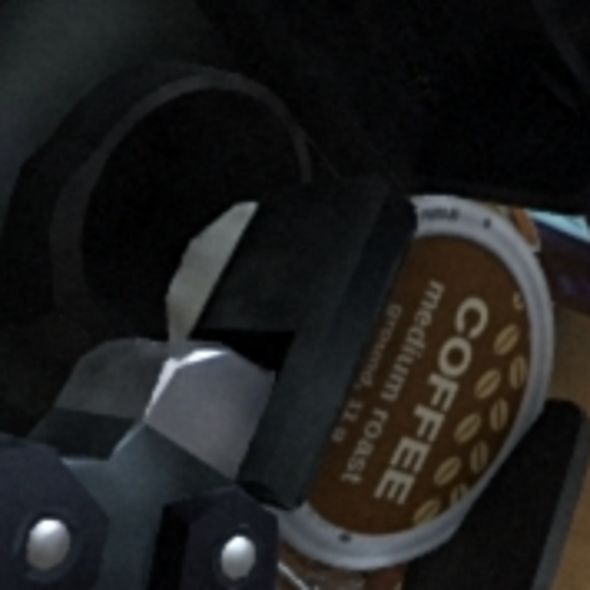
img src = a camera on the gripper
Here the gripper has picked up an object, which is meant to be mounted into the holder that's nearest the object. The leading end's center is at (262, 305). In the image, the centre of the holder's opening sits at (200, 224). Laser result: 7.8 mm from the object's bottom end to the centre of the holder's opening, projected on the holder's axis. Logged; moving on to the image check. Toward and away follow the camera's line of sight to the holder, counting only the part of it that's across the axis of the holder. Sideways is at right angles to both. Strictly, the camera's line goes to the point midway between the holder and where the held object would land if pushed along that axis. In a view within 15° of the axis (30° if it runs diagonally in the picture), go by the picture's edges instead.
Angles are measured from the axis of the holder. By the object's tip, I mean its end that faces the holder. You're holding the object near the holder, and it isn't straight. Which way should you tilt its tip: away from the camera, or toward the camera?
toward

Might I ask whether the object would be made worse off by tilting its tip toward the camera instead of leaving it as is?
No

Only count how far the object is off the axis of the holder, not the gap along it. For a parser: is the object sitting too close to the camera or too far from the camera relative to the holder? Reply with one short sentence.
It is too far from the camera.

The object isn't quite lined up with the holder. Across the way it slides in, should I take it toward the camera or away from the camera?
toward

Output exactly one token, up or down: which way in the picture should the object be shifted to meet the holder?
up

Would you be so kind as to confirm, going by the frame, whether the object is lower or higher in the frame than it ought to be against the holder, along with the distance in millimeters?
Lower, 7 mm

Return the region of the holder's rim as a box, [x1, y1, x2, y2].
[80, 88, 302, 349]

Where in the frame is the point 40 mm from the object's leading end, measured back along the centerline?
(399, 380)

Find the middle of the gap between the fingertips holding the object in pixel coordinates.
(461, 303)

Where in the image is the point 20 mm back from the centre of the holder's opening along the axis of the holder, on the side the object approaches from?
(278, 262)

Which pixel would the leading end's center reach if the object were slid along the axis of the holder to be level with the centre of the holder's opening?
(234, 289)
